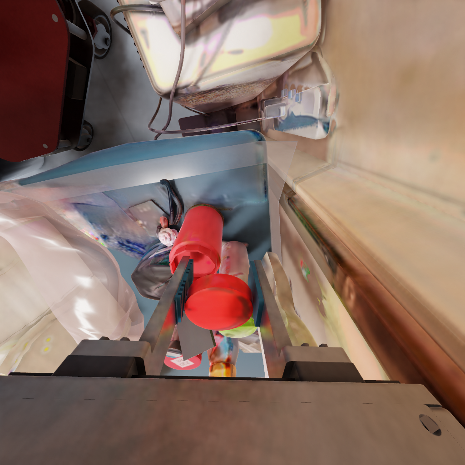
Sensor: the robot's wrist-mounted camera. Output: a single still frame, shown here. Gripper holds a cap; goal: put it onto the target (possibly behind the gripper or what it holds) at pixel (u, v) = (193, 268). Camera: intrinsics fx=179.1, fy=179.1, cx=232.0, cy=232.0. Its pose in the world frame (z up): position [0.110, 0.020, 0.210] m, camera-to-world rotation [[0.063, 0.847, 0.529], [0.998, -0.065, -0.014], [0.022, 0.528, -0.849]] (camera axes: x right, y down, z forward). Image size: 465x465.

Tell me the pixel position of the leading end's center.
[219, 296]
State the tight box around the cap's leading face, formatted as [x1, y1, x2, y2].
[187, 272, 252, 316]
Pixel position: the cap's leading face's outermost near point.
[224, 273]
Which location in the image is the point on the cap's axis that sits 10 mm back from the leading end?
[219, 308]
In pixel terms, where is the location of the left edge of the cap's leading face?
[187, 293]
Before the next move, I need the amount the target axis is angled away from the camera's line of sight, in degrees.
44 deg
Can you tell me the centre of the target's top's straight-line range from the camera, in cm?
16.4 cm
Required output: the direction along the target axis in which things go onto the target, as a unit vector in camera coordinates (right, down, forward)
[-0.02, -0.53, 0.85]
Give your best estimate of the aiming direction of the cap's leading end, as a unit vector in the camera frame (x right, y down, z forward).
[-0.01, -0.51, 0.86]
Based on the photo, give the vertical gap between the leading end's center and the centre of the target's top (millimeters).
31 mm
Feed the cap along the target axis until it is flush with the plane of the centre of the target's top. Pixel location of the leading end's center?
[221, 267]
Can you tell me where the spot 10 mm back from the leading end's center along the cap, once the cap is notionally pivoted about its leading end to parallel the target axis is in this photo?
[219, 309]
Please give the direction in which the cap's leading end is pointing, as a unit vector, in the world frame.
[0.02, 0.01, -1.00]
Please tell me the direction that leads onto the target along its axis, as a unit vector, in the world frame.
[0.00, 0.00, -1.00]
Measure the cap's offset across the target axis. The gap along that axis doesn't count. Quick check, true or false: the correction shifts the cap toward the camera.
False
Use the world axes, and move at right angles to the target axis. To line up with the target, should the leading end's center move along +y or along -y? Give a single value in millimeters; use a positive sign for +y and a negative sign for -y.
-24
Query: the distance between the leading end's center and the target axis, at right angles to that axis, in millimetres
24 mm
